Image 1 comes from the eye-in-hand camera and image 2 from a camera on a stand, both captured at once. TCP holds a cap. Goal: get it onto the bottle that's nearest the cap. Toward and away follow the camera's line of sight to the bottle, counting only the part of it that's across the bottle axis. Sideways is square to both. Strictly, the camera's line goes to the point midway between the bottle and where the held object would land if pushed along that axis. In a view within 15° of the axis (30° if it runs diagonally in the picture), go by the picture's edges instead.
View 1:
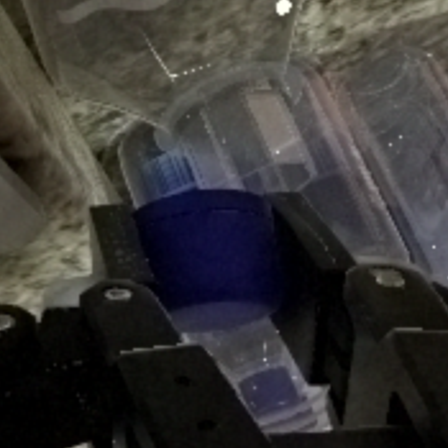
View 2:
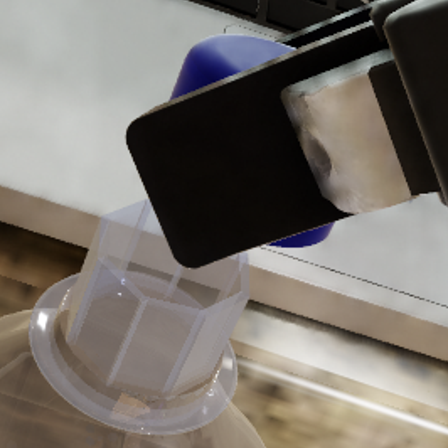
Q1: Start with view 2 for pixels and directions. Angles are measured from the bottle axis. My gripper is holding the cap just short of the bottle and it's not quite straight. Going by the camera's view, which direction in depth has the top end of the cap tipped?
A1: Away from the camera
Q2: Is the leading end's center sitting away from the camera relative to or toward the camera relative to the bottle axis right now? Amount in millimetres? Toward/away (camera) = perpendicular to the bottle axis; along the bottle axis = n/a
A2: Away, 15.3 mm
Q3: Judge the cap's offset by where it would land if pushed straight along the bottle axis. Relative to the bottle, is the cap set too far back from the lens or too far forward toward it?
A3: Too far back from the lens, 15.3 mm.
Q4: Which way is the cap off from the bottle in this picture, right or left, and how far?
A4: Right, 4.8 mm
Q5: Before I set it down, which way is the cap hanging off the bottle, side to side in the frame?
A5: Right
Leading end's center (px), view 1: (195, 218)
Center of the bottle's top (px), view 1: (262, 190)
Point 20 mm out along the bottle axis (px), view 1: (300, 277)
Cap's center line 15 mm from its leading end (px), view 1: (205, 290)
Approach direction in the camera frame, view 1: [-0.27, -0.89, 0.37]
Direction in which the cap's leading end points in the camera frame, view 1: [-0.06, -0.95, 0.32]
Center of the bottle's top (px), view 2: (175, 256)
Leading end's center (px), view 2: (238, 194)
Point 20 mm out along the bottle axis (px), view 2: (222, 148)
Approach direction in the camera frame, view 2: [-0.31, 0.71, 0.64]
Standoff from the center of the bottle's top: 3.2 mm
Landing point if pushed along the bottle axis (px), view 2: (231, 210)
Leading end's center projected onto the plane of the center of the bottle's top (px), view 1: (190, 204)
